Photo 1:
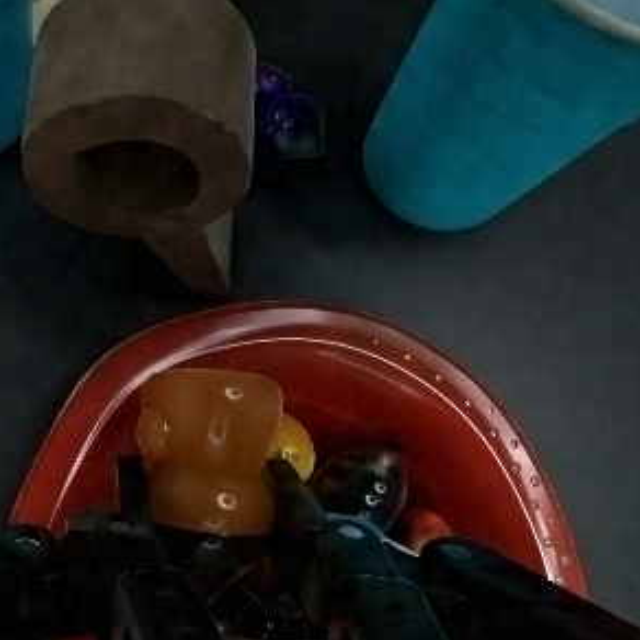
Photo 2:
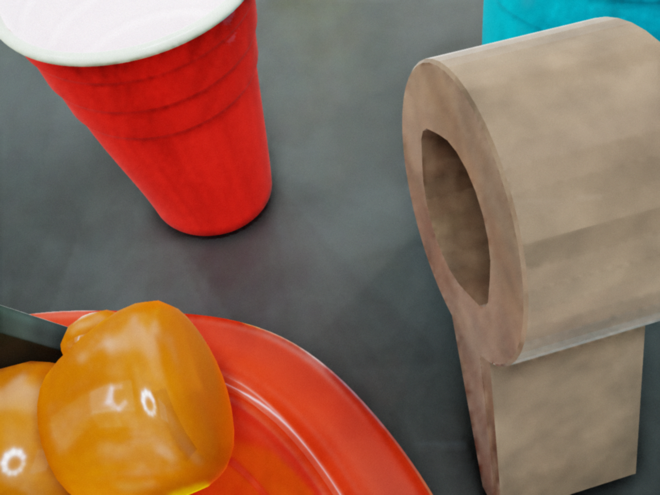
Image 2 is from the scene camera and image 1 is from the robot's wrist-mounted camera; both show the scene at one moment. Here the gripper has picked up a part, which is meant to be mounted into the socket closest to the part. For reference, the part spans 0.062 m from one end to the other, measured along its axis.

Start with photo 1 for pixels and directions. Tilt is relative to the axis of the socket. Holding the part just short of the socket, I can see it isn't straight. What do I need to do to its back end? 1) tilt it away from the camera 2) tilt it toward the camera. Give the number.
2

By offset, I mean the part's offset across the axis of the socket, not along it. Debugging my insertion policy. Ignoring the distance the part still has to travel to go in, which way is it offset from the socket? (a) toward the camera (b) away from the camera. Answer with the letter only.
a

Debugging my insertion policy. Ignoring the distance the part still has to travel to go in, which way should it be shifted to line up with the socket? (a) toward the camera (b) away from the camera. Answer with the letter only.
b

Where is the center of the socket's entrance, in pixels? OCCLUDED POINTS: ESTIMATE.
(133, 180)

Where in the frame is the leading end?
(209, 371)

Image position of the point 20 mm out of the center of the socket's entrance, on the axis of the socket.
(128, 241)

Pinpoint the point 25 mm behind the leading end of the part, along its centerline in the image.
(204, 465)

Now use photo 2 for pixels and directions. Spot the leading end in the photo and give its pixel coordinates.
(205, 377)

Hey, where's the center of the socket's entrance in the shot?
(452, 216)

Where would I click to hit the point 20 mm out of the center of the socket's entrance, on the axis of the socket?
(365, 239)

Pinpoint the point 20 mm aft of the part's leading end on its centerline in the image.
(107, 419)

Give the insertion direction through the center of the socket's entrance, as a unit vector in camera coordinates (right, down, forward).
[0.96, -0.26, 0.11]

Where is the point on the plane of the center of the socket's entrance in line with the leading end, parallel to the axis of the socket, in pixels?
(501, 293)

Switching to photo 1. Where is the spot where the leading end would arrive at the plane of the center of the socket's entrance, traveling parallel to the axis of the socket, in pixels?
(218, 179)

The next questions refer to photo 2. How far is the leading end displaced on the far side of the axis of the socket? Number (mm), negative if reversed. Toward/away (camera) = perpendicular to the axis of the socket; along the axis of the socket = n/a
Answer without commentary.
-17
